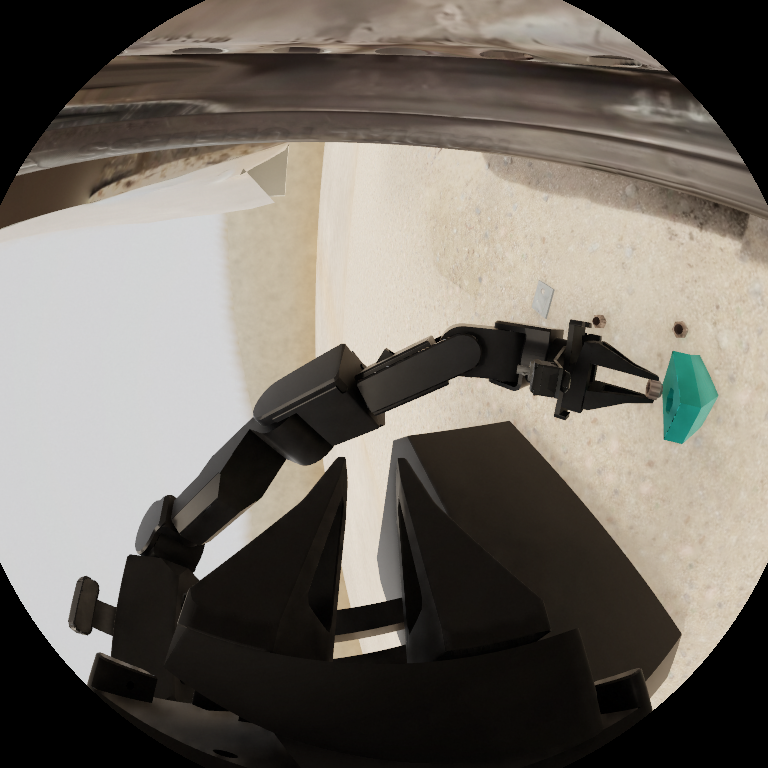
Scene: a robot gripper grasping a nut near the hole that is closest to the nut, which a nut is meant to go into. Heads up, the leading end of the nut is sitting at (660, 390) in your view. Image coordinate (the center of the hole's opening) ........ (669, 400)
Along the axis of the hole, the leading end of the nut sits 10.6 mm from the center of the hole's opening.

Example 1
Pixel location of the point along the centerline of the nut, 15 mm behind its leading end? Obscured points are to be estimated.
(648, 387)
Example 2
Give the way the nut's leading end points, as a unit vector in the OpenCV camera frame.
[0.80, 0.19, -0.56]
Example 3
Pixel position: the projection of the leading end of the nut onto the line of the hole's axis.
(660, 398)
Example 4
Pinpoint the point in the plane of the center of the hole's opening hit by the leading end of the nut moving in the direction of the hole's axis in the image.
(669, 392)
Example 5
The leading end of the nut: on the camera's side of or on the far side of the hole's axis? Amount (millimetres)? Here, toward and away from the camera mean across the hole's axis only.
Can't tell exactly from this view: somewhere between 8 mm to the camera's side and 10 mm to the far side. A closer look or another angle would help.
